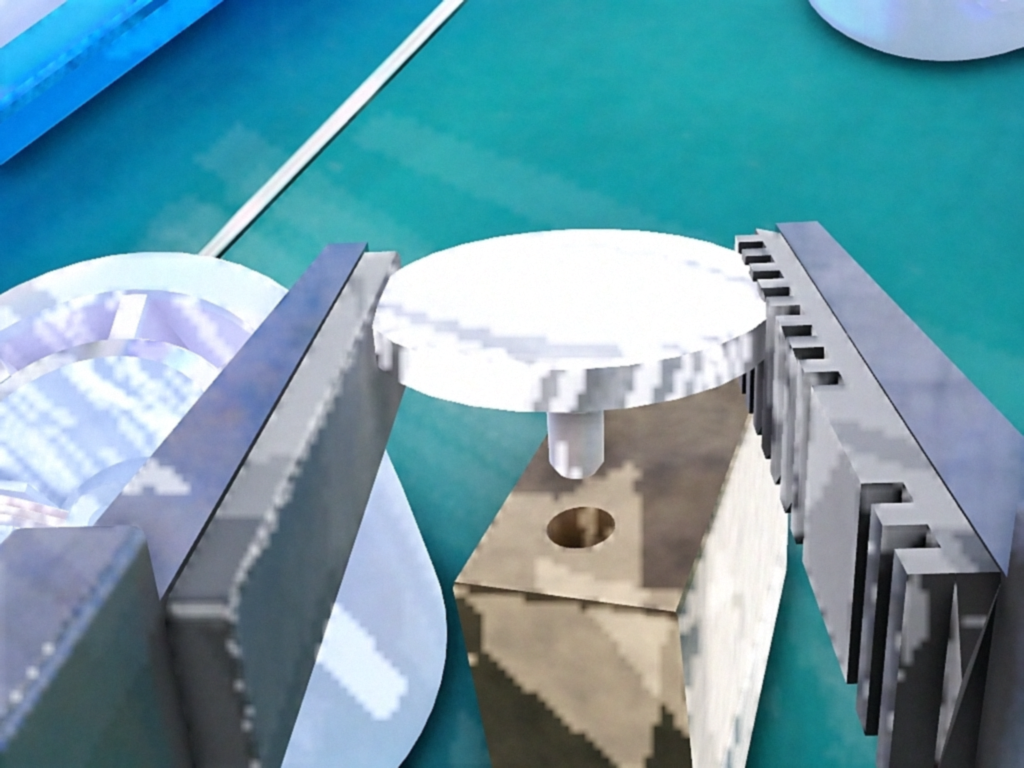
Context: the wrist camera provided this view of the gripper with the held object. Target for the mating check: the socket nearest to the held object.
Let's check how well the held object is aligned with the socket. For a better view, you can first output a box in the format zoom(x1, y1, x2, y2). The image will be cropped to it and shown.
zoom(440, 140, 850, 550)
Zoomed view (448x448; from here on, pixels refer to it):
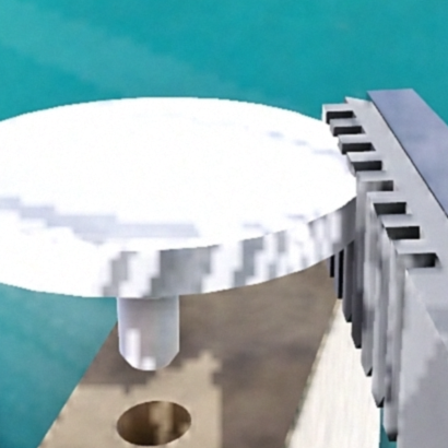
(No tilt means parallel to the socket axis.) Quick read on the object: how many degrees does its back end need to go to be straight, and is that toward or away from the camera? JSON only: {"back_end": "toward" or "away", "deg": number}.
{"back_end": "toward", "deg": 5}
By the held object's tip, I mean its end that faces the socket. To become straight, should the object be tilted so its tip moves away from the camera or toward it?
It should be tilted so its tip moves away from the camera.
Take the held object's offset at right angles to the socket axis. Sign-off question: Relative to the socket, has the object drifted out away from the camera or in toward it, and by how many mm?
Out away from the camera, 1.8 mm
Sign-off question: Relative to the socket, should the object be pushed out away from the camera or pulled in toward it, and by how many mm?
In toward the camera, 1.8 mm
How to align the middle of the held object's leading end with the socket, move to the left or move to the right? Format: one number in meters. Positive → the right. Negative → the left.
-0.0004
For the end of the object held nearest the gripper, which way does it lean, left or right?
right
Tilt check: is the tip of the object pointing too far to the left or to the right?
left
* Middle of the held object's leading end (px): (149, 360)
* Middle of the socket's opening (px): (153, 422)
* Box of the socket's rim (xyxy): [116, 400, 191, 446]
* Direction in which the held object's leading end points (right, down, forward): [0.06, 0.91, 0.40]
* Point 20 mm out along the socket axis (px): (120, 193)
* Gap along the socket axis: 0.0046 m
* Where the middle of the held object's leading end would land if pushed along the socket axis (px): (156, 408)
